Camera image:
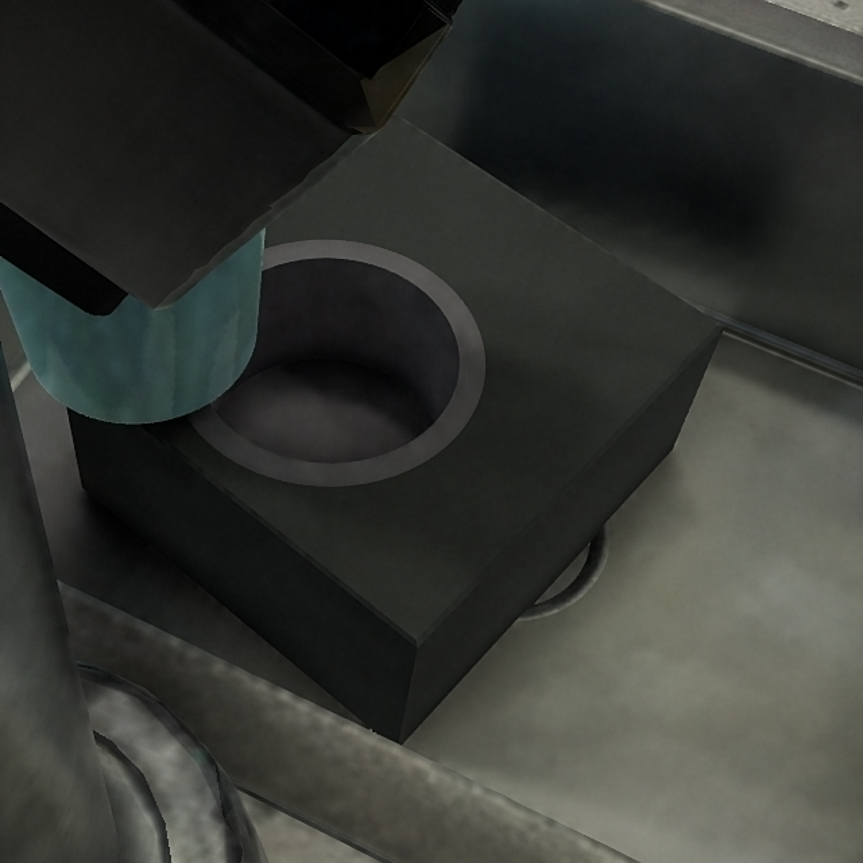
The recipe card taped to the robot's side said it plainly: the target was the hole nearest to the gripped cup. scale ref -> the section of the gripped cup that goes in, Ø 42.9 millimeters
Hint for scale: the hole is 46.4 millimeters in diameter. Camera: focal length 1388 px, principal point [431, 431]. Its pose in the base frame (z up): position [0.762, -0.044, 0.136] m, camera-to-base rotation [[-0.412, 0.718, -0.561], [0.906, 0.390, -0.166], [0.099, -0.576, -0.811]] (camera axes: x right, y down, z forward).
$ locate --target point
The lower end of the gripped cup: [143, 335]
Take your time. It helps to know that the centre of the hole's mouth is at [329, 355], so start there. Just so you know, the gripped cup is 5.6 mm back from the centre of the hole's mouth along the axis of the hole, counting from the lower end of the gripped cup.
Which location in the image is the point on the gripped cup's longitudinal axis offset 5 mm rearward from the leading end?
[140, 316]
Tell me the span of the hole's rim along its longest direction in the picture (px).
263 px
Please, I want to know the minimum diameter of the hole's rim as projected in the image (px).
204 px
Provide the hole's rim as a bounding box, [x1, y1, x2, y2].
[196, 257, 459, 463]
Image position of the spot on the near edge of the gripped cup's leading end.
[140, 428]
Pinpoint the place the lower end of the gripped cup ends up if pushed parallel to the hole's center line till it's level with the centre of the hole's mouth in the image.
[145, 356]
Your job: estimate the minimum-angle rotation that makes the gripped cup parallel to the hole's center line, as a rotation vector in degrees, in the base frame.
[-1, 0, 0]
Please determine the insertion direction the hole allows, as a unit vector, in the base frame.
[0.00, 0.00, -1.00]
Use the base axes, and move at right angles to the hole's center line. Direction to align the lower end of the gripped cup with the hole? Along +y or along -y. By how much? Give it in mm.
+y, 27.7 mm
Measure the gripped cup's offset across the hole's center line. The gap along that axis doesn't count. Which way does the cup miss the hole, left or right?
left
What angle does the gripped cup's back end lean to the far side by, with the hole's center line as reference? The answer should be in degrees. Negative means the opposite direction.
0
